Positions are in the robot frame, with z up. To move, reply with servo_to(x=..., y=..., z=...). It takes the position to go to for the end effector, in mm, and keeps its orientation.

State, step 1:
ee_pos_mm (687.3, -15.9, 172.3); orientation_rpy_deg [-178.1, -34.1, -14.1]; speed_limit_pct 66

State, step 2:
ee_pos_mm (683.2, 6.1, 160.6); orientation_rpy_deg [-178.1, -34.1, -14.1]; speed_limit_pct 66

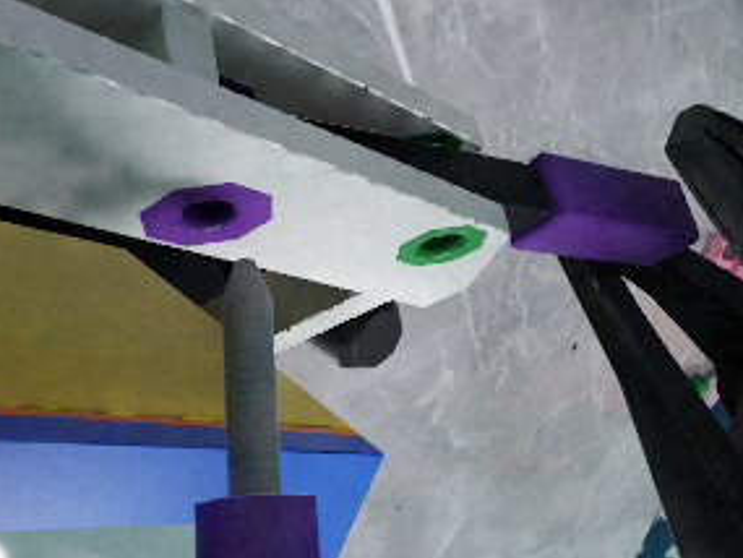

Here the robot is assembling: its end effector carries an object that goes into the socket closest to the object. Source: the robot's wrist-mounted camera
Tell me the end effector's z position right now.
160.6 mm
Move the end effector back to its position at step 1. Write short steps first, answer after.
Now at (683.2, 6.1, 160.6)
Move by (4.1, -22.0, 11.7)
x: 683.2 + 4.1 = 687.3
y: 6.1 - 22.0 = -15.9
z: 160.6 + 11.7 = 172.3
Answer: servo_to(x=687.3, y=-15.9, z=172.3)
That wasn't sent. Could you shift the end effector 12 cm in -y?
servo_to(x=683.2, y=-113.9, z=160.6)
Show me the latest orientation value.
[-178.1, -34.1, -14.1]
